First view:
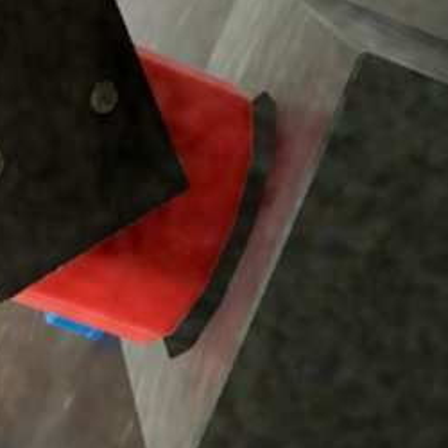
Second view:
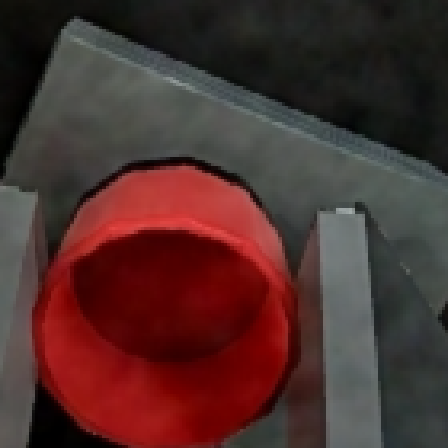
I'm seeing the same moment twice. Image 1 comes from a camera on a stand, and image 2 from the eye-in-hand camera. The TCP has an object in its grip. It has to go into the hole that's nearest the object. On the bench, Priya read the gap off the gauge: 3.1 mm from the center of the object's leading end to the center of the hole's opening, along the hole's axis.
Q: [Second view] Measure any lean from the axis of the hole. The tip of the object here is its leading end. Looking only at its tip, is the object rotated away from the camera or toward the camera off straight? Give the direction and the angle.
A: Away from the camera, 2°
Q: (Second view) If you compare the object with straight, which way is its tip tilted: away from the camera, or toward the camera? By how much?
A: Away from the camera, 2 degrees
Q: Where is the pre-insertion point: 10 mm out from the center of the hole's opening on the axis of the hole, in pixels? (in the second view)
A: (173, 285)
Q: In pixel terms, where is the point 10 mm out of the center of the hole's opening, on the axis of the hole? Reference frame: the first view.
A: (147, 197)
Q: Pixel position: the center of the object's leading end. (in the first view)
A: (196, 215)
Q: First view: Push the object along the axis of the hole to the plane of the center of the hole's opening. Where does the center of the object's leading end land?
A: (217, 223)
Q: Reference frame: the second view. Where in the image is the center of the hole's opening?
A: (170, 263)
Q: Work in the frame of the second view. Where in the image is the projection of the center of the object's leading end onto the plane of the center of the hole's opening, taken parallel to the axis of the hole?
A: (171, 263)
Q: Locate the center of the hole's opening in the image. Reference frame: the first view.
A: (217, 223)
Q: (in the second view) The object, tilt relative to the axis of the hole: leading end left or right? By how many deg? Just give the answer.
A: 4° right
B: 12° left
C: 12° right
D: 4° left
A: A
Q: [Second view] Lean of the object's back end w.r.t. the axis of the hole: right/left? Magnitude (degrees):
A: 4° left
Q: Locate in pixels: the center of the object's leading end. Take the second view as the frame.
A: (171, 269)
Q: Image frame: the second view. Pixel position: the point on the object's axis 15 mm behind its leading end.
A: (169, 304)
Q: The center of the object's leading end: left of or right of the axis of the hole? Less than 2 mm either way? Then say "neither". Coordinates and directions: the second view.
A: neither
